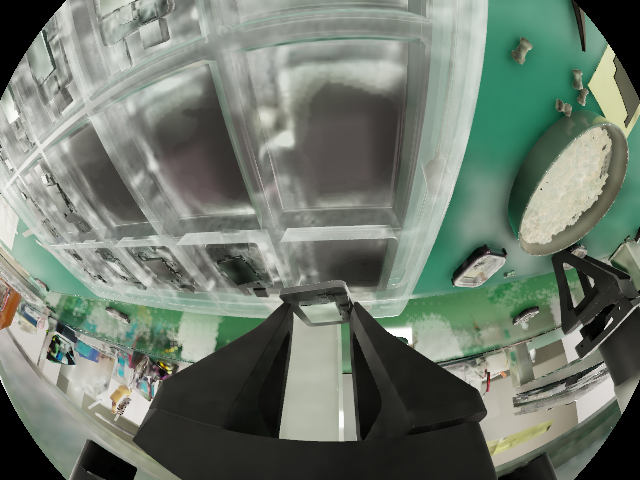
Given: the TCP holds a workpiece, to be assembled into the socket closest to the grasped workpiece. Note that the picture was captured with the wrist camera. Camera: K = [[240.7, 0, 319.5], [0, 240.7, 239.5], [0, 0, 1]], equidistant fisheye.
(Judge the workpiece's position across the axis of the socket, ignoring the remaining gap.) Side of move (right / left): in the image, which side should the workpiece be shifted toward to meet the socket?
Right
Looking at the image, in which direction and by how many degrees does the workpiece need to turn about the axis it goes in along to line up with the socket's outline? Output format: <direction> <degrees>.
clockwise 14.1
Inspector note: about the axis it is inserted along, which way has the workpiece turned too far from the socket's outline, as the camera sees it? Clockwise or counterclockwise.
counterclockwise
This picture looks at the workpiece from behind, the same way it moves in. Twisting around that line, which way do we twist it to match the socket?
Clockwise.
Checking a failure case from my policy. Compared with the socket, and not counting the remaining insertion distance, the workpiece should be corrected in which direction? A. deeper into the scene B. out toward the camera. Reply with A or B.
B
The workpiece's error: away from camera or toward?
Away from the camera.
